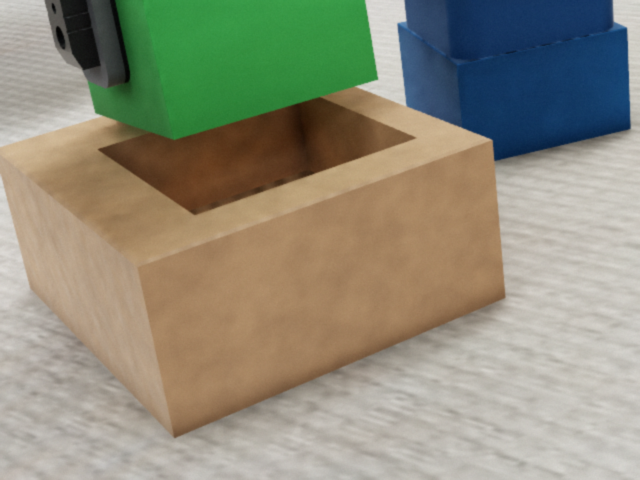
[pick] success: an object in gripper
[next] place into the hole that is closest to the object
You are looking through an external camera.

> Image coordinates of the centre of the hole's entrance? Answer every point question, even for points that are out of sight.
x=251, y=143
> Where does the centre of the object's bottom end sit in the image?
x=231, y=96
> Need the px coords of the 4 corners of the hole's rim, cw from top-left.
x=96, y=149, x=296, y=87, x=417, y=138, x=194, y=215
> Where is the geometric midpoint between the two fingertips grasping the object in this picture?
x=218, y=44
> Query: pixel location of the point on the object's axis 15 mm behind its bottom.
x=221, y=46
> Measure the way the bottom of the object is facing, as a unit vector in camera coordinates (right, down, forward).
[0.18, 0.93, 0.31]
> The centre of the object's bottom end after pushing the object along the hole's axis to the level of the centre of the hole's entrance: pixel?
x=235, y=122
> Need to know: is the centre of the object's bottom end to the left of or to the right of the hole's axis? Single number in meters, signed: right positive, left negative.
-0.003
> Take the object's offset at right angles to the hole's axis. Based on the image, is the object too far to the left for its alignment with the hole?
Yes
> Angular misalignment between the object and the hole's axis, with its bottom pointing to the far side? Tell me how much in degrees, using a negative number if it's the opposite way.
-7
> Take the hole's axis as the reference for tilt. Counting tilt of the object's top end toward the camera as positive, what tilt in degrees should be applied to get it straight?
7°
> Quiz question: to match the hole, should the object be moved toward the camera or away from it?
Toward it
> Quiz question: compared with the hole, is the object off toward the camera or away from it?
Away from it
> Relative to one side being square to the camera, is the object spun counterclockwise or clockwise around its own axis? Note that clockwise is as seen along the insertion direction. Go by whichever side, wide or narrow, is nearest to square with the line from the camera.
Counterclockwise
